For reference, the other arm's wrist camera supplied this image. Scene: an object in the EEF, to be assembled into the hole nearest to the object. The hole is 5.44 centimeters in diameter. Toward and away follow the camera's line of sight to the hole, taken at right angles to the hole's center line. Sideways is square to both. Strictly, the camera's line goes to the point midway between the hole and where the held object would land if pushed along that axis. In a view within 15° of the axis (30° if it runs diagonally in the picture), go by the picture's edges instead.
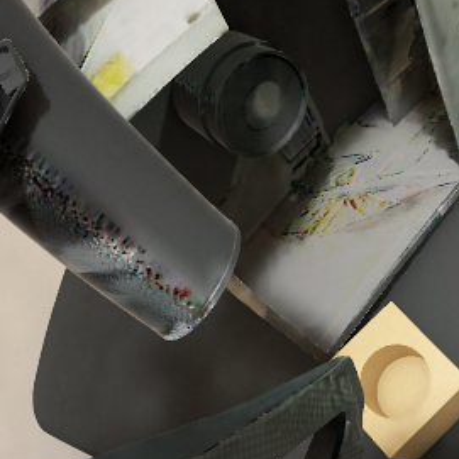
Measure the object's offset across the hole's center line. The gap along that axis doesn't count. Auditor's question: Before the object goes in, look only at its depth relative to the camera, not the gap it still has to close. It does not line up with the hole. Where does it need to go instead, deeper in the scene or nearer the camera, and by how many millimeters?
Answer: Nearer the camera, 12 mm

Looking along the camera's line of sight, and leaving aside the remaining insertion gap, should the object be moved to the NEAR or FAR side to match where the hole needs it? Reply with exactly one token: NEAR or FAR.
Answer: NEAR

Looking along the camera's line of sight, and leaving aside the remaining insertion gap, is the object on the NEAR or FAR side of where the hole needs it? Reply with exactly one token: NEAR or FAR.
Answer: FAR

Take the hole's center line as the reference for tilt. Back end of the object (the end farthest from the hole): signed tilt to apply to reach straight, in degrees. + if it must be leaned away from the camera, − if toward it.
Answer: -17.0°

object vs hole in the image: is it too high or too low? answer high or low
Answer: low

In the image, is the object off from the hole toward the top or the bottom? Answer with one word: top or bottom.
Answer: bottom
